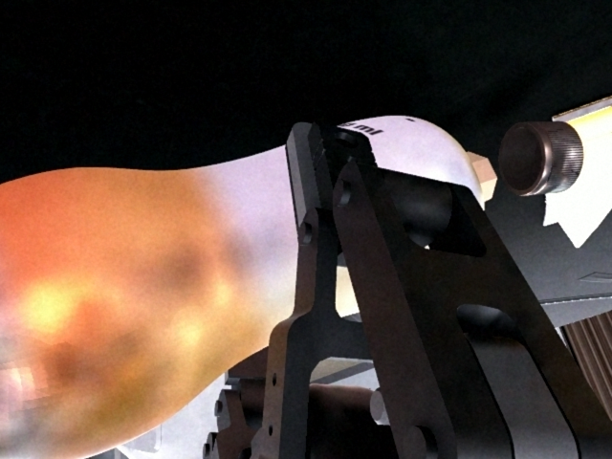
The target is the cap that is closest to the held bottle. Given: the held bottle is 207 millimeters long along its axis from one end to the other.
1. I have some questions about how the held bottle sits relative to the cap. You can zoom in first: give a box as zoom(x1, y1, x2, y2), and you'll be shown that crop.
zoom(410, 70, 590, 250)
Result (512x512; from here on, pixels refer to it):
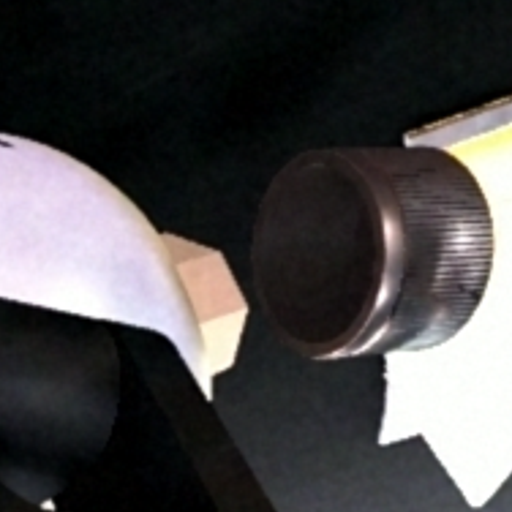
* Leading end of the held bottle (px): (175, 311)
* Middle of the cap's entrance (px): (314, 254)
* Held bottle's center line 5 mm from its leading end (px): (157, 316)
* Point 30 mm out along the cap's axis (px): (132, 262)
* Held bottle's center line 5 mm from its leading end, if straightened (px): (146, 312)
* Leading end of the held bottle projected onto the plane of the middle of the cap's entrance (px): (236, 308)

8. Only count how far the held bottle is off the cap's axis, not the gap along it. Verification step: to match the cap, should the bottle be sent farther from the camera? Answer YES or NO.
NO

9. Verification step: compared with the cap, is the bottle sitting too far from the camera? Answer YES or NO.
YES

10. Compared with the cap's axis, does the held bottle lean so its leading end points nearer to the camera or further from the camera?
Further

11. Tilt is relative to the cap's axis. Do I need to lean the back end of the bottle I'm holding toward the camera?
No.

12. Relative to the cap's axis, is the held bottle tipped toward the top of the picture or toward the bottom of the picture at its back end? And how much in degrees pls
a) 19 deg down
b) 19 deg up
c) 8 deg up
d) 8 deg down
d
